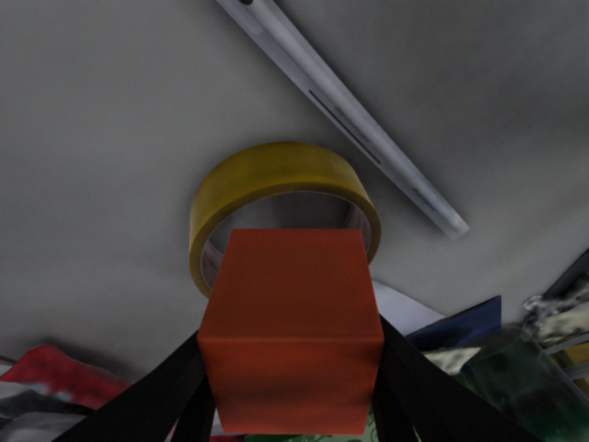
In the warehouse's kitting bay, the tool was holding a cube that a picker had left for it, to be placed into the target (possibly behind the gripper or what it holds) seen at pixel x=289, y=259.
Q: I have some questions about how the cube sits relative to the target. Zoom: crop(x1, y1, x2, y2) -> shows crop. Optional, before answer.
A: crop(110, 102, 450, 442)
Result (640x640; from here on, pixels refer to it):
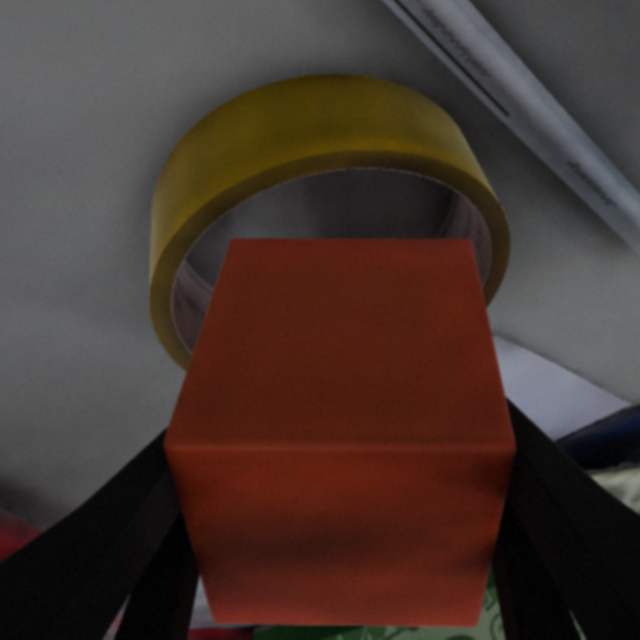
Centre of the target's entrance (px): [338, 296]
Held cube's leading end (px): [351, 329]
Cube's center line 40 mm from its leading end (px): [348, 495]
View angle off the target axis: 50 degrees
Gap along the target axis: 13 mm
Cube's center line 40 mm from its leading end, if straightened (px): [398, 508]
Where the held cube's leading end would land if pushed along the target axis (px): [339, 286]

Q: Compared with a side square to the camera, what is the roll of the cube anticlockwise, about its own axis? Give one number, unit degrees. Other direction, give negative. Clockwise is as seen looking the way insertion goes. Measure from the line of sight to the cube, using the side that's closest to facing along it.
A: 1

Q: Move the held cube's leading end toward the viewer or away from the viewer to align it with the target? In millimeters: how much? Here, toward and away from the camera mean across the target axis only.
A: Away, 3 mm

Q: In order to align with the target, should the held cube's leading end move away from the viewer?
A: Yes

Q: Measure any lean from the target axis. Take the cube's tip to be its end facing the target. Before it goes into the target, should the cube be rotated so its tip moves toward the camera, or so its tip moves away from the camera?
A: It should be rotated so its tip moves toward the camera.

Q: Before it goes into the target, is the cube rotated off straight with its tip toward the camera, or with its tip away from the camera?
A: It's rotated with its tip away from the camera.

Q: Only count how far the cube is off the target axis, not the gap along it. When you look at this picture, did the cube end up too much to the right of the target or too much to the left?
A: right

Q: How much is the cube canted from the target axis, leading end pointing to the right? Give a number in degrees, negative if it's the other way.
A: 11

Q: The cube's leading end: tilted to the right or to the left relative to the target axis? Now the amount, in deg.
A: Right, 11 degrees
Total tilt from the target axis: 15 degrees
